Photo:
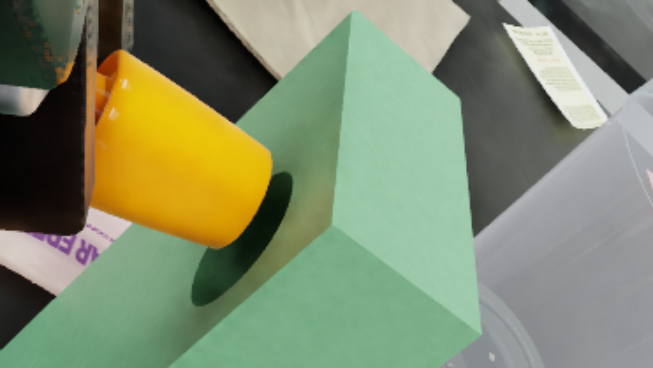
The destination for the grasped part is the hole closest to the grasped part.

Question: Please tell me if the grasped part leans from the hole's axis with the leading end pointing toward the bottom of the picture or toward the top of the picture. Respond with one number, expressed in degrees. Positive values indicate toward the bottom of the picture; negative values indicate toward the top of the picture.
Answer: -8
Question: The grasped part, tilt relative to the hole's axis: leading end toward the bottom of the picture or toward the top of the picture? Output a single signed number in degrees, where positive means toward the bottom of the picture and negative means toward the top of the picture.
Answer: -8
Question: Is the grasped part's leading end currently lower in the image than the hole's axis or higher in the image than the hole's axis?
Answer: Higher
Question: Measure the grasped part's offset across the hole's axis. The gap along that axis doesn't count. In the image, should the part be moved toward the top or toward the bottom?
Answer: Bottom
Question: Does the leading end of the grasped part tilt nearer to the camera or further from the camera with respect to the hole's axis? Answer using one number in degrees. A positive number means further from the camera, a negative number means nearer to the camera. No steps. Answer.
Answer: 4
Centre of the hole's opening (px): [241, 237]
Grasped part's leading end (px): [241, 199]
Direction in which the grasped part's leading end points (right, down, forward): [0.74, 0.46, 0.48]
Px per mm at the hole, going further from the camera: 2.3
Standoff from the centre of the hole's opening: 3.4 mm
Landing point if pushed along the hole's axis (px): [261, 213]
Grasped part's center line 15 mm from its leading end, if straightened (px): [149, 132]
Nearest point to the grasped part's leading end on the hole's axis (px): [221, 223]
